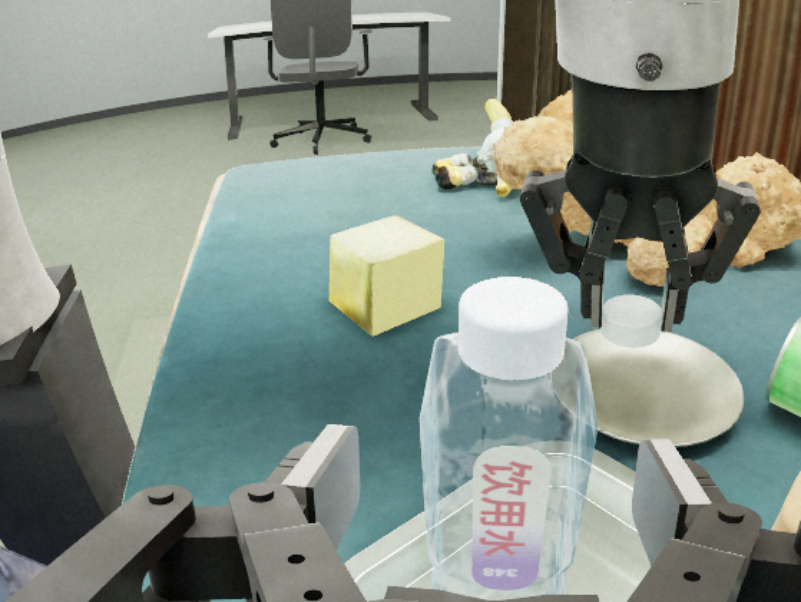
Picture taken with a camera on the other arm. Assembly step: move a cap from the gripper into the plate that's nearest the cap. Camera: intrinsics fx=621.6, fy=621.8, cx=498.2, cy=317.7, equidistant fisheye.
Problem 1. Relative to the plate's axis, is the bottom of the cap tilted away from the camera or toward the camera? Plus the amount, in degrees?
away, 2.7°
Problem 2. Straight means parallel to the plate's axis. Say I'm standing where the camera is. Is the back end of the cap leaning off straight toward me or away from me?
Toward
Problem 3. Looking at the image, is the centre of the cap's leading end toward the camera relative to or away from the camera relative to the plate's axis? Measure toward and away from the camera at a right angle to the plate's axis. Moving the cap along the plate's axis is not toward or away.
away
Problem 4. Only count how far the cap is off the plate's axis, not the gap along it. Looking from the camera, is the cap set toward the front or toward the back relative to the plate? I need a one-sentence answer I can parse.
It is set toward the back.
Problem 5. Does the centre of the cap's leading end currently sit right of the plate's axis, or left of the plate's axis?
left
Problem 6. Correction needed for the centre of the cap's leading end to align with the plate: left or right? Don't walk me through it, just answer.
right
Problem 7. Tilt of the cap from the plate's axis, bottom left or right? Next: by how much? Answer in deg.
right, 3.4°
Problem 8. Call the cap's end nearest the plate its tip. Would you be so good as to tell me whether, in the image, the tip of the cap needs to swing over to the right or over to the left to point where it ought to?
It needs to swing 3.4° over to the left.
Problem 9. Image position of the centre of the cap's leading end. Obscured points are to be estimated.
(630, 330)
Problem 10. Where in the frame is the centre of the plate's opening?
(648, 378)
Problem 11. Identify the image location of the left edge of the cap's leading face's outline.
(600, 326)
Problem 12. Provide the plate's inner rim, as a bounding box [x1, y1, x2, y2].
[554, 327, 740, 442]
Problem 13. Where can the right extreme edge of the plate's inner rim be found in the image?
(741, 395)
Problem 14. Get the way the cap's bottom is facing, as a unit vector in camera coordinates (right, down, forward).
[0.03, 0.84, 0.54]
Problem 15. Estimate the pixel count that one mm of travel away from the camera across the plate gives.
0.8
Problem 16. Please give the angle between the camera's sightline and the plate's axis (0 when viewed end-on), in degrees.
55.3°
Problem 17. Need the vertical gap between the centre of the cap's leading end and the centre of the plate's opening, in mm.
30 mm
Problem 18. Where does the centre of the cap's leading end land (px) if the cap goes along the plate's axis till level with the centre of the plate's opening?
(624, 367)
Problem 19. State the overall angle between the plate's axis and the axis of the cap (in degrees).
4.3°
